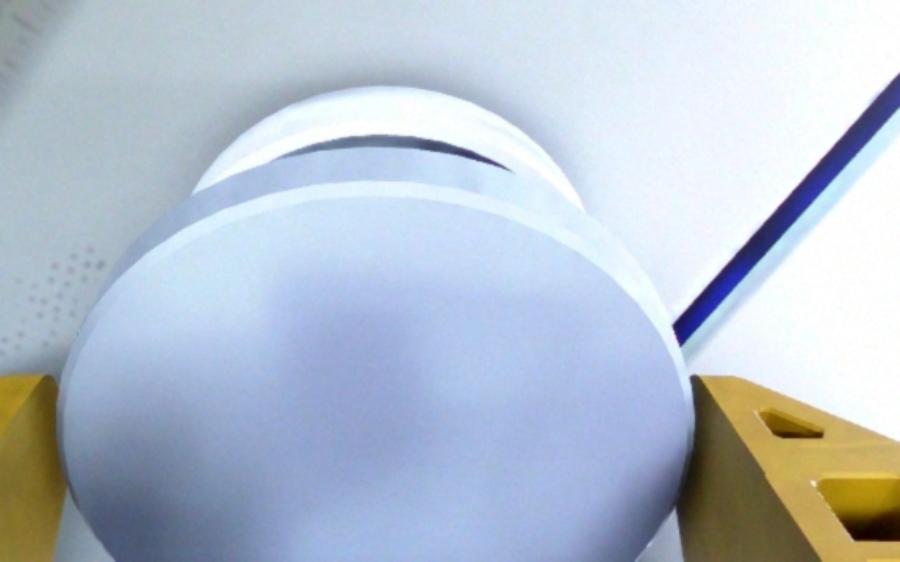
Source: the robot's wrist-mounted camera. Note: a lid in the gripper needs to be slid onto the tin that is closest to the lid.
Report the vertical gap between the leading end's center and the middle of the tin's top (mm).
21.3 mm

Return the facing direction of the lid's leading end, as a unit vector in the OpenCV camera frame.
[-0.04, -0.52, 0.85]

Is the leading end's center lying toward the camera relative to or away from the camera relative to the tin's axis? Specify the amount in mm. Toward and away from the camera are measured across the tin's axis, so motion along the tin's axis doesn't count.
toward, 3.2 mm

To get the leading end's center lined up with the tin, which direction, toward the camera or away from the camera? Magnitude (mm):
away, 3.2 mm

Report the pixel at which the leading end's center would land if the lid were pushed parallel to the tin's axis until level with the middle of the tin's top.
(384, 335)

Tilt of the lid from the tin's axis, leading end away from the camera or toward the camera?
toward

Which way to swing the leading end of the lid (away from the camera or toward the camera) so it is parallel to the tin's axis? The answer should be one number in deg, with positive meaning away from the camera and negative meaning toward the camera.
10

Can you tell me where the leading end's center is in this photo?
(381, 417)

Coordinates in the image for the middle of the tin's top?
(384, 356)

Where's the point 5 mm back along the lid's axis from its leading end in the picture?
(380, 446)
